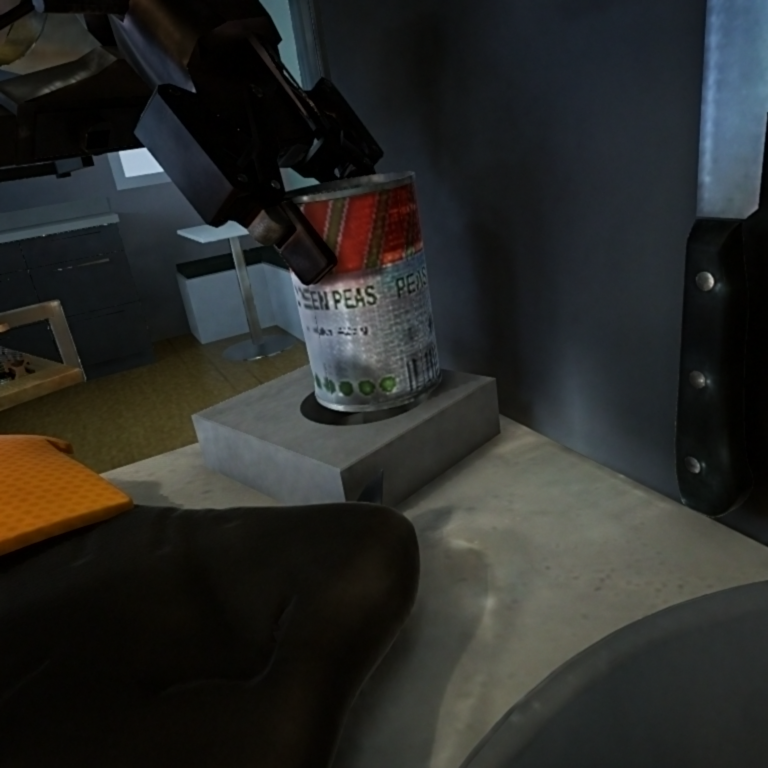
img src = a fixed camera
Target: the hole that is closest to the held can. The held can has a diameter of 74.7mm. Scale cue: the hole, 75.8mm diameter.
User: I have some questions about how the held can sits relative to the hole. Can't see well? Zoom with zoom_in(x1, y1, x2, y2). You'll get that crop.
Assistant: zoom_in(140, 70, 560, 490)
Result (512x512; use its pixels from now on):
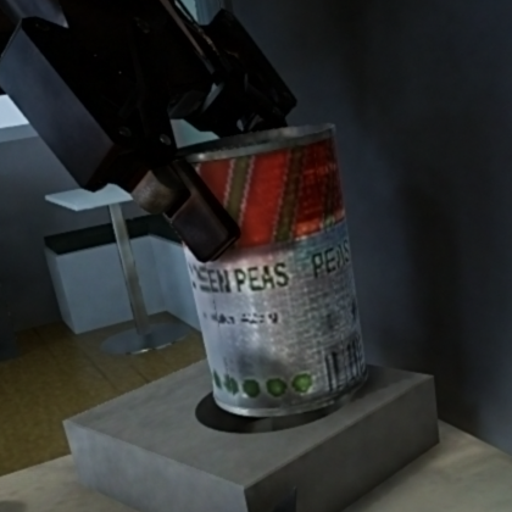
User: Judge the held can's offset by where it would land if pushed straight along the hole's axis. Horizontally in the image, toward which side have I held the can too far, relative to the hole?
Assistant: The right.
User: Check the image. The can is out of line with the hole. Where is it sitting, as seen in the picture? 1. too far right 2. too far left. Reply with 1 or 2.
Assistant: 1
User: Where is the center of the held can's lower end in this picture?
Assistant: [290, 382]
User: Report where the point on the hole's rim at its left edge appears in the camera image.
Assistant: [194, 411]
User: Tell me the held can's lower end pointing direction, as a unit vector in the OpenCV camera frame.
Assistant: [0.16, 0.91, 0.38]
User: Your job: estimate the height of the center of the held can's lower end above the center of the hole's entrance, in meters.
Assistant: 0.003 m
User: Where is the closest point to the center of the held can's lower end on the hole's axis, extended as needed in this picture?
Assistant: [273, 391]
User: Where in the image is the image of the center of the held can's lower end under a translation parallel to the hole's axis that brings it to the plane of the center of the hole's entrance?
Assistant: [291, 388]
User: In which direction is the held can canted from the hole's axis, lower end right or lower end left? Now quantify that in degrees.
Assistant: Right, 1°
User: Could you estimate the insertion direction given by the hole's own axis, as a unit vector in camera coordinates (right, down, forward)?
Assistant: [0.15, 0.92, 0.36]
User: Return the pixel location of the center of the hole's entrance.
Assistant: [274, 397]
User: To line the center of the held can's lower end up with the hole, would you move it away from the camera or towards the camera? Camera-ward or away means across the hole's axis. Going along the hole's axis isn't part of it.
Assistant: Towards
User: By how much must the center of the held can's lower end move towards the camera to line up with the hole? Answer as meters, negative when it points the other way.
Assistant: +0.009
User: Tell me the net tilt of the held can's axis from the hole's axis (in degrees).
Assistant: 1°
